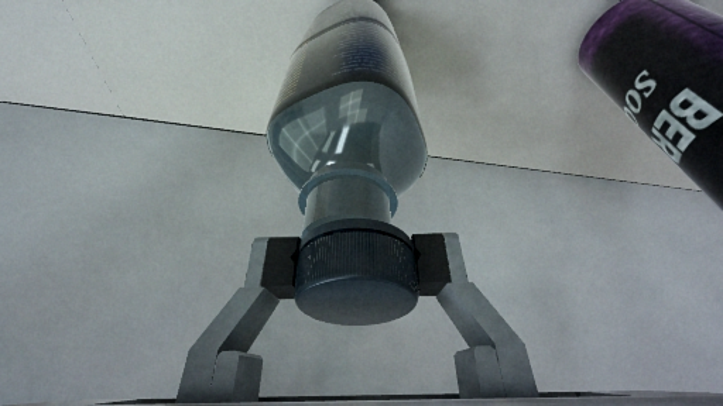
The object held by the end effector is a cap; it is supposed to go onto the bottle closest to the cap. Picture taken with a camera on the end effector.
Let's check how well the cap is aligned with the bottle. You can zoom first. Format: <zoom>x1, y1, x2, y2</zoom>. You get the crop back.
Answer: <zoom>270, 150, 470, 350</zoom>
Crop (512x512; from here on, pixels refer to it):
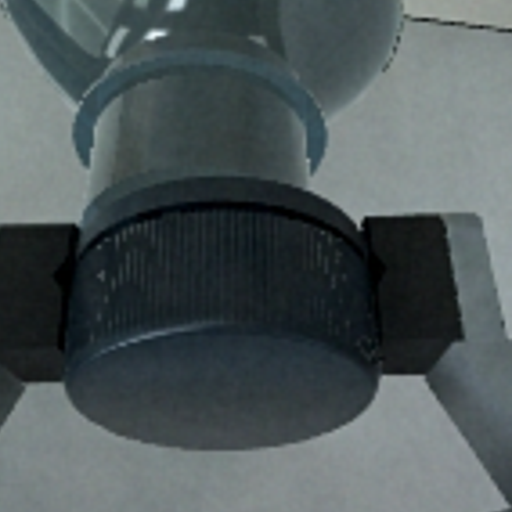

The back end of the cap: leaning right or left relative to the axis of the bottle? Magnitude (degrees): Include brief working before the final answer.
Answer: Leading end at (222, 263)
10 mm back along its center line: (222, 331)
If it were straight, that would be at (222, 332)
The difference has a component of 0.0 px left
At about 7.83 px/mm, that's 0.0 / 7.83 = 0.0 mm
Its back end leans asin(0.0 / 10) = 0° that way
So: 0°

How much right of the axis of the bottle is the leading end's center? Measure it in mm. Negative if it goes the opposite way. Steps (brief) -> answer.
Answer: Leading end at (222, 263), bottle at (197, 237)
Gap along the axis ≈ 4.4 mm
Pushed straight on, it lands at (222, 235)
Its miss has a component of 24.8 px right
Scale that way ≈ 7.14 px/mm
Offset = 24.8 / 7.14 = 3.5 mm
So: 3.5

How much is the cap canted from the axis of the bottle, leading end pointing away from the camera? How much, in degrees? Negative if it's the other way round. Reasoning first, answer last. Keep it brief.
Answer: Leading end at (222, 263)
10 mm back along its center line: (222, 331)
If it were straight, that would be at (222, 332)
The difference has a component of 0.7 px toward the camera
At about 3.43 px/mm, that's 0.7 / 3.43 = 0.2 mm
Its back end leans asin(0.2 / 10) = 1° that way, so its leading end points away from the camera
So: 1
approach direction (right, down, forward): [-0.01, -0.77, 0.64]
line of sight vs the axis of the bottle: 58°
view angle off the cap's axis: 59°
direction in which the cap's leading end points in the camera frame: [-0.01, -0.76, 0.65]
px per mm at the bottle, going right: 7.1
